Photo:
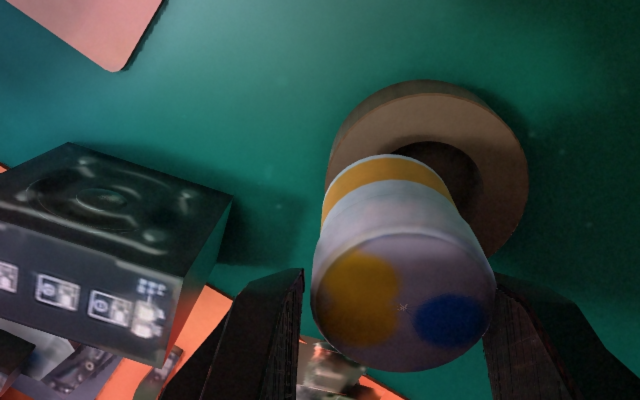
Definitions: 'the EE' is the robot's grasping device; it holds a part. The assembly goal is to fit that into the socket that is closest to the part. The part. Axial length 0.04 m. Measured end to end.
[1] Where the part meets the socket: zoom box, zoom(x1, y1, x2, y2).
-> zoom(250, 50, 590, 390)
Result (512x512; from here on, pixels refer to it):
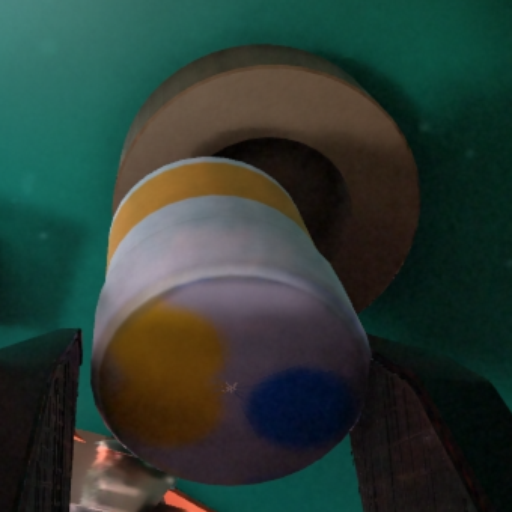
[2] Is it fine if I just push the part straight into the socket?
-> Not yet. Swing the part's rear end 2° toward the camera, pivoting on its leading end. Shift the part 10.9 mm right and 7.2 mm away from the camera. Then slide it straight in.
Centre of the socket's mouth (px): (263, 217)
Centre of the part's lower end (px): (204, 241)
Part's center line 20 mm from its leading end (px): (212, 304)
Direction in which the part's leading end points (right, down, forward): [0.06, -0.43, 0.90]
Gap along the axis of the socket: 21.8 mm
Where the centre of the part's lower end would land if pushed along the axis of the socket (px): (200, 193)
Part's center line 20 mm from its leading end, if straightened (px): (210, 300)
